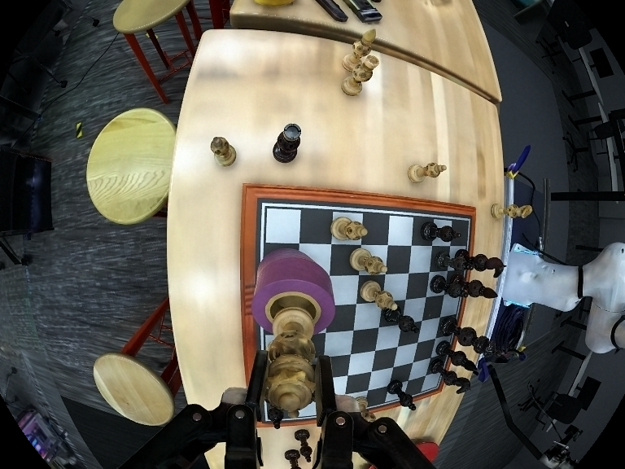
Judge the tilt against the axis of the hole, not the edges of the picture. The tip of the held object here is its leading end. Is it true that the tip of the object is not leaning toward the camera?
Yes
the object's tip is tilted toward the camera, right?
no
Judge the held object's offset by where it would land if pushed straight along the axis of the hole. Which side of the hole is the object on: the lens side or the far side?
the far side
